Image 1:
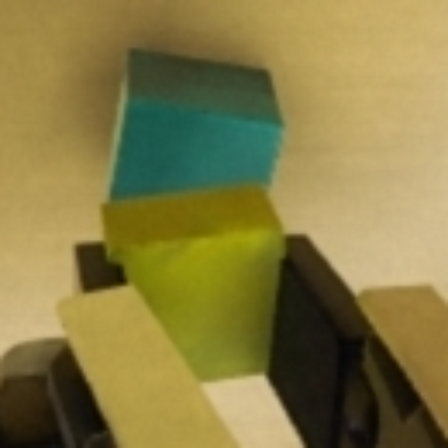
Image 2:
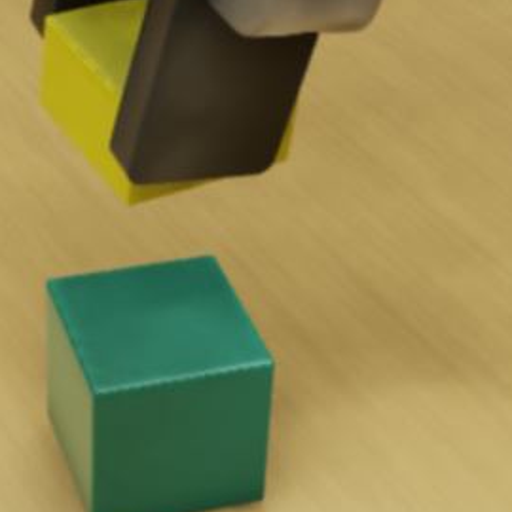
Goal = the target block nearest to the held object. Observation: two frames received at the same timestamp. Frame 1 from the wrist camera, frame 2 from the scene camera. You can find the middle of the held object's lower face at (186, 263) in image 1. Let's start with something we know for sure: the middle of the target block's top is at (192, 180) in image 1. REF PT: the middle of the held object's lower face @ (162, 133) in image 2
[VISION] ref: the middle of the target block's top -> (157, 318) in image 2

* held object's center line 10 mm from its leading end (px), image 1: (196, 296)
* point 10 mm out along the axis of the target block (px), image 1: (194, 206)
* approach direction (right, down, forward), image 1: [0.09, -0.45, 0.89]
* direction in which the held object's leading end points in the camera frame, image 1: [-0.04, -0.43, 0.90]
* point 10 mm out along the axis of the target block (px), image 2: (158, 263)
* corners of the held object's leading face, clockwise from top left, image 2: (37, 103), (194, 65), (288, 162), (127, 209)
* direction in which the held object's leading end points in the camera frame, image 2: [-0.14, 0.77, 0.63]
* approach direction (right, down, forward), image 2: [-0.06, 0.83, 0.55]
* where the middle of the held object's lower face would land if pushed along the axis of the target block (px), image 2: (157, 309)
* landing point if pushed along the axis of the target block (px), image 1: (181, 175)
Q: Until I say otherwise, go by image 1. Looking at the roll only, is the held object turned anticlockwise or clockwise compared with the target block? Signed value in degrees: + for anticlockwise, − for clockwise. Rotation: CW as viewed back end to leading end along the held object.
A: +14
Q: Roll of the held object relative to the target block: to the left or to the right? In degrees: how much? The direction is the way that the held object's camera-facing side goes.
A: left, 14 degrees
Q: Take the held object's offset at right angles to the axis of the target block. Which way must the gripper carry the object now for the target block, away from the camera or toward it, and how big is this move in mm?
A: Away from the camera, 1.2 mm.
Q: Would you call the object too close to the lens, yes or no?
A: Yes
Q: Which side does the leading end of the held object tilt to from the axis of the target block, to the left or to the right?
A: left
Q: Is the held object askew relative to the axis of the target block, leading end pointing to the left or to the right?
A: left
